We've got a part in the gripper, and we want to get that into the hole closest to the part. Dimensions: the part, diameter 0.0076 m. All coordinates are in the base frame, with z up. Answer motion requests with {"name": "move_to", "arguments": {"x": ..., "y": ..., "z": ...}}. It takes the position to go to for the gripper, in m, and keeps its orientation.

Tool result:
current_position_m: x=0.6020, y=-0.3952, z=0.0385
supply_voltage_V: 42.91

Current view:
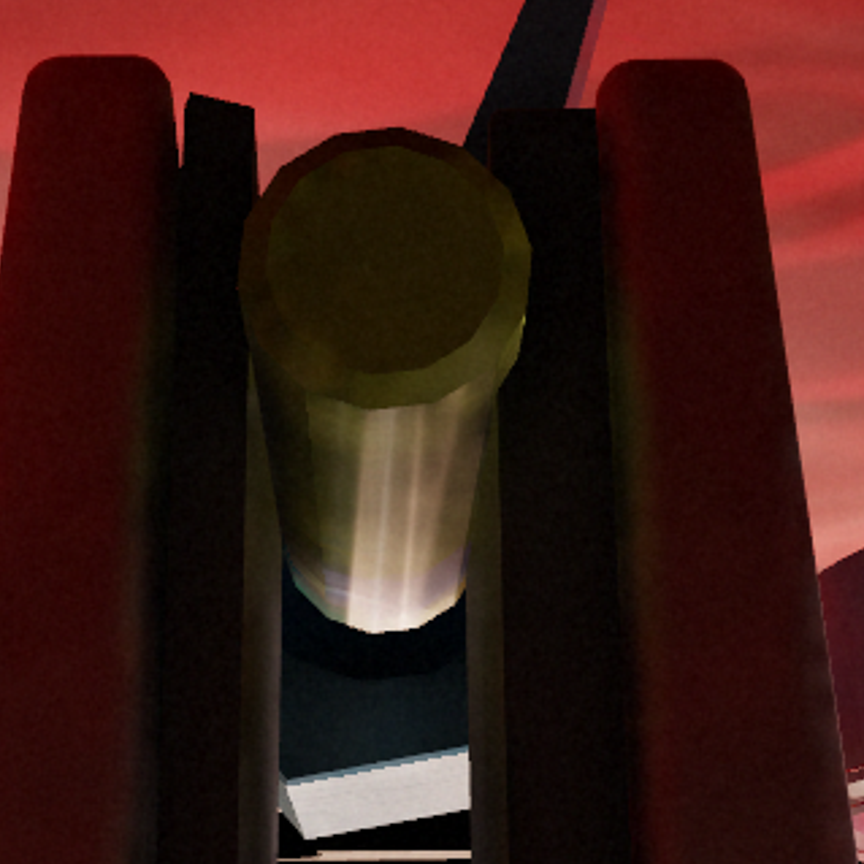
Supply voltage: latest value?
42.91 V
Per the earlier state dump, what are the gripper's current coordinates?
x=0.6020, y=-0.3952, z=0.0385
